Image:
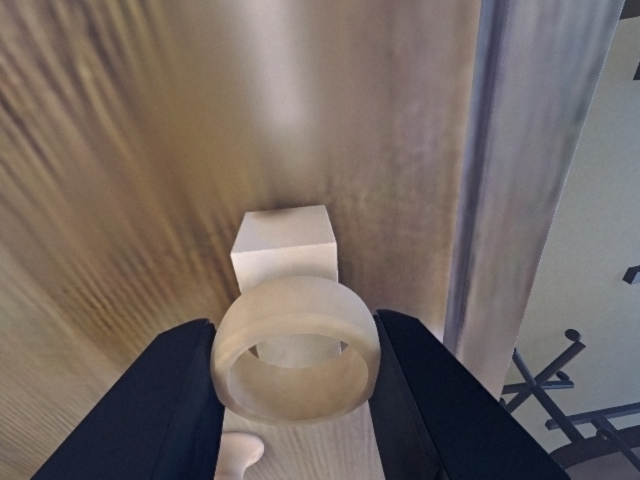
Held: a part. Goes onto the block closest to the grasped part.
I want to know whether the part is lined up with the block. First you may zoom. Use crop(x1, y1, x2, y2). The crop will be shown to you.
crop(130, 70, 490, 430)
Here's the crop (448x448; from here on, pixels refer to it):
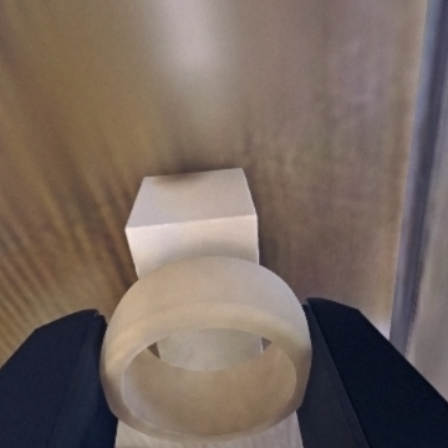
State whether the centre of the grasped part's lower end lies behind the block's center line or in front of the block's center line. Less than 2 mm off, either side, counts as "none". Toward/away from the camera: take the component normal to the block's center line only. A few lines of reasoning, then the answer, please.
Leading end at (210, 324), block at (206, 317)
Gap along the axis ≈ 9.8 mm
Pushed straight on, it lands at (208, 294)
Its miss has a component of 22.5 px toward the viewer
Scale that way ≈ 2.81 px/mm
Offset = 22.5 / 2.81 = 8.0 mm
Final answer: in front
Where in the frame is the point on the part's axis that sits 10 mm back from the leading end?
(210, 363)
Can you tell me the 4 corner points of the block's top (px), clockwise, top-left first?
(124, 228), (259, 215), (263, 379), (167, 391)
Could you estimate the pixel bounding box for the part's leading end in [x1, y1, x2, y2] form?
[116, 252, 298, 381]
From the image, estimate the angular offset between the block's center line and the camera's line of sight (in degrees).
47 deg
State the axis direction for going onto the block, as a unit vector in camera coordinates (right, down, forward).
[-0.10, -0.49, 0.87]
